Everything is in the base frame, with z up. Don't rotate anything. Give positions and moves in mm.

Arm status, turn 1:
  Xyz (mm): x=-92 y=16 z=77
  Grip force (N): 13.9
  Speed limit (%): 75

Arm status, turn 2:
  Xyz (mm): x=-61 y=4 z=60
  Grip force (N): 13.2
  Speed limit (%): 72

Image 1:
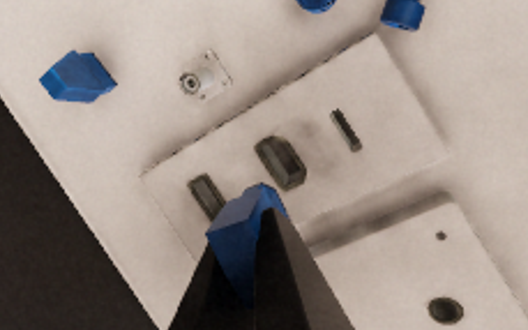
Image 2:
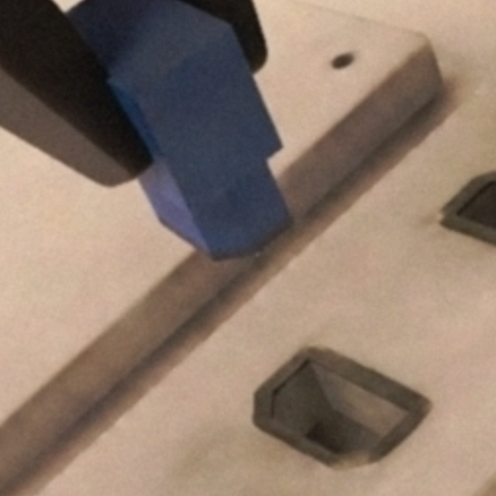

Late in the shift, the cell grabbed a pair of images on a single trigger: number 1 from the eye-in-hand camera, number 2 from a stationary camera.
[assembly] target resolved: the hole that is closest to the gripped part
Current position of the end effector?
x=-61 y=4 z=60
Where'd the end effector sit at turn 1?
x=-92 y=16 z=77
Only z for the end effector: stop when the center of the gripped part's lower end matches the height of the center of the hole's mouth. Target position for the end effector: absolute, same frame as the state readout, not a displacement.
x=-61 y=4 z=29
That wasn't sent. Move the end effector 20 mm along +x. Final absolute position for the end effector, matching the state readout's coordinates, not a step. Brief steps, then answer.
Now at x=-61 y=4 z=60
Move by x=20 y=0 z=0
x: -61 + 20 = -41
y: 4 + 0 = 4
z: 60 + 0 = 60
=> x=-41 y=4 z=60
